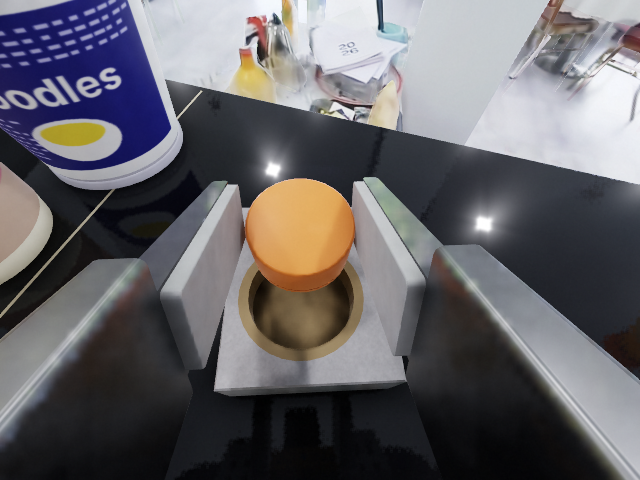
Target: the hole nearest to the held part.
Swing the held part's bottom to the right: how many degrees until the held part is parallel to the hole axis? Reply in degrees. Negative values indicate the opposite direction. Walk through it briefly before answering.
Bottom at [301, 246]
10 mm back along its center line: [301, 233]
If it were straight, that would be at [301, 229]
The difference has a component of 0.3 px to the left
At about 3.21 px/mm, that's 0.3 / 3.21 = 0.1 mm
Its tail end leans asin(0.1 / 10) = 1° that way, so its bottom points to the right
Answer: -1
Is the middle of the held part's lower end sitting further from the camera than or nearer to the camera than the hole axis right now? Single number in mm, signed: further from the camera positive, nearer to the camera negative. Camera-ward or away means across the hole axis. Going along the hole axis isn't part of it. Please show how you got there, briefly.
Bottom at [301, 246], hole at [301, 294]
Gap along the axis ≈ 12.3 mm
Pushed straight in, it lands at [301, 262]
Its miss has a component of 31.7 px further from the camera
Scale that way ≈ 2.5 px/mm
Offset = 31.7 / 2.5 = 12.7 mm
Answer: 12.7
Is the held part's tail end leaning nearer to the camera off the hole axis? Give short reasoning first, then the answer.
Bottom at [301, 246]
10 mm back along its center line: [301, 233]
If it were straight, that would be at [301, 229]
The difference has a component of 3.8 px nearer to the camera
At about 2.68 px/mm, that's 3.8 / 2.68 = 1.4 mm
Its tail end leans asin(1.4 / 10) = 8° that way, so its bottom points further from the camera
Answer: yes
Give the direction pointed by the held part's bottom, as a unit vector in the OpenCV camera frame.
[-0.05, 0.40, 0.92]
